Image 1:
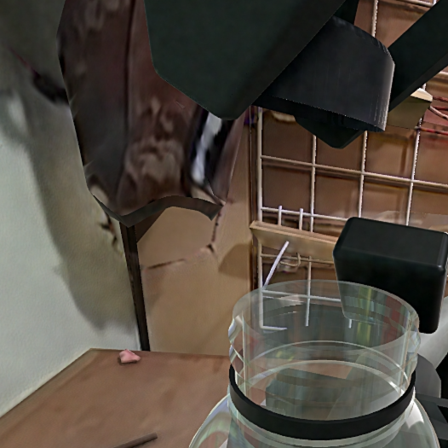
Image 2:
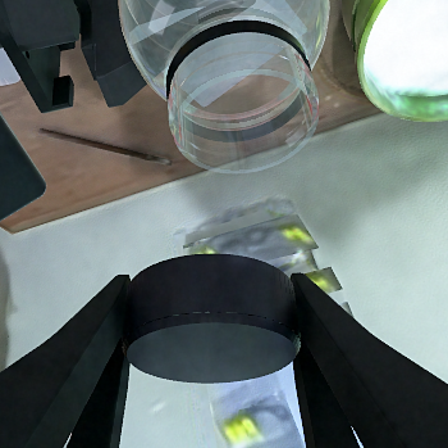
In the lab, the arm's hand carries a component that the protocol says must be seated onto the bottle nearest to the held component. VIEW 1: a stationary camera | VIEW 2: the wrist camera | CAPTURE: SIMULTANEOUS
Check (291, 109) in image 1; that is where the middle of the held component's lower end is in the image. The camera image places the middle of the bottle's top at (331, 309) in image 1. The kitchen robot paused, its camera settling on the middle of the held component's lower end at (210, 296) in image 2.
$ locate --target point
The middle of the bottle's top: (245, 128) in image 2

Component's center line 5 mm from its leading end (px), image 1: (294, 82)
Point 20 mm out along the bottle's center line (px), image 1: (338, 211)
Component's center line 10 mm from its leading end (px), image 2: (210, 339)
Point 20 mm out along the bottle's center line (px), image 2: (257, 192)
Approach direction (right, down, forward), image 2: [-0.08, -0.79, 0.60]
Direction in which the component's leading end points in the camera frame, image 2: [-0.01, -0.78, 0.63]
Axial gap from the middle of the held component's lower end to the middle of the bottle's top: 36 mm
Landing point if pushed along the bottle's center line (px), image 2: (198, 175)
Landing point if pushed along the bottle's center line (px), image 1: (288, 276)

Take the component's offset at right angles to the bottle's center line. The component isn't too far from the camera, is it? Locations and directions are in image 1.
Yes, it is.

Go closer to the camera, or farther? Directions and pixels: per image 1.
Closer.

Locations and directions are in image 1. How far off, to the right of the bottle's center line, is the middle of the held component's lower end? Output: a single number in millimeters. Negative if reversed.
-9

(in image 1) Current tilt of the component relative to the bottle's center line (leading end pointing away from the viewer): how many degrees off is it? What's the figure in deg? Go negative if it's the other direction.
-2

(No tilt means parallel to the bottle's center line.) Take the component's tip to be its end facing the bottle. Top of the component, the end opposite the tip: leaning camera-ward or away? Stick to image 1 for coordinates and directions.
Away

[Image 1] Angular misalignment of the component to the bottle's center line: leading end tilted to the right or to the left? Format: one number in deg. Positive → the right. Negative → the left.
-4

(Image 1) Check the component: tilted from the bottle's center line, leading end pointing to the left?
Yes

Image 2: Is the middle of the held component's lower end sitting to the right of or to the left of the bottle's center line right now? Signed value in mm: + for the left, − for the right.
+14

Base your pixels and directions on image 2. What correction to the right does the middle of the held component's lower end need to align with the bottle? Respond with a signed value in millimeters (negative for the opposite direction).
+14
